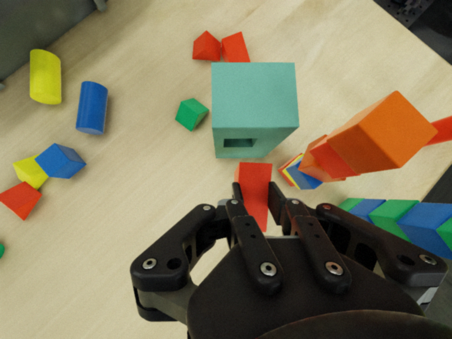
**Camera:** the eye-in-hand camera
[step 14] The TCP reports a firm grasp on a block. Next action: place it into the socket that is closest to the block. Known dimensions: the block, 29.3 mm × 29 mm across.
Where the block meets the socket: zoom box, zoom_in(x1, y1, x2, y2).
zoom_in(210, 120, 330, 240)
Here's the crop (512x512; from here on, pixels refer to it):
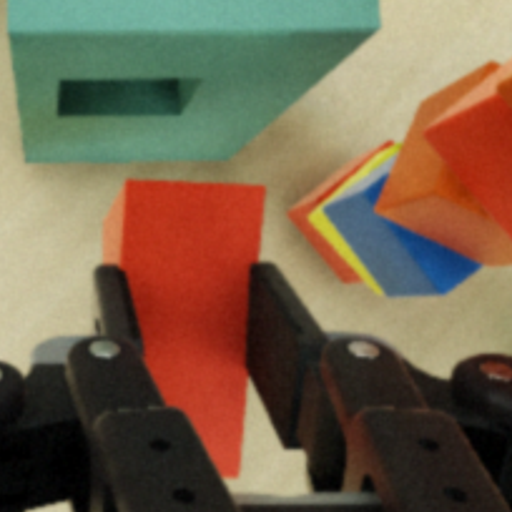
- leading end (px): [178, 204]
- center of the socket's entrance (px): [125, 99]
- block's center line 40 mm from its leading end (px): [187, 389]
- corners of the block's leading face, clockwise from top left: [126, 178], [266, 184], [222, 226], [101, 221]
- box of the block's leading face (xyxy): [101, 178, 266, 226]
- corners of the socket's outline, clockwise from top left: [59, 79], [204, 78], [180, 115], [57, 116]
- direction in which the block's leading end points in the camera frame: [0.00, -0.95, 0.32]
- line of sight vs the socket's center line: 74°
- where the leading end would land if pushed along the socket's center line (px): [174, 95]
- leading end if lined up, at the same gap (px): [128, 206]
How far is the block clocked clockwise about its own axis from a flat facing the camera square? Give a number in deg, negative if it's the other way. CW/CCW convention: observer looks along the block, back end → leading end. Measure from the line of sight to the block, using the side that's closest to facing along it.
16
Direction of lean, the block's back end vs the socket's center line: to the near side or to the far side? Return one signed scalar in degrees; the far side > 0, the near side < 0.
-11
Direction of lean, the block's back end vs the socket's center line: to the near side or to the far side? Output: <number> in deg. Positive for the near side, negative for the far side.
11
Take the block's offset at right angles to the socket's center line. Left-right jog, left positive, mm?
11 mm
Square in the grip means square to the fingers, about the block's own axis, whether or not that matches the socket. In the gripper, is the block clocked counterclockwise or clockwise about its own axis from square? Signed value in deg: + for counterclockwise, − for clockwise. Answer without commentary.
-5
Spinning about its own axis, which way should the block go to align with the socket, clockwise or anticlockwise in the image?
It should go anticlockwise.
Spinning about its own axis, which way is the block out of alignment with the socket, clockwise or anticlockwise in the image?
It's out clockwise.
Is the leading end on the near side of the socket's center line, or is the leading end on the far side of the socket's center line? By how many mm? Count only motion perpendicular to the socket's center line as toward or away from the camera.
near side, 1 mm
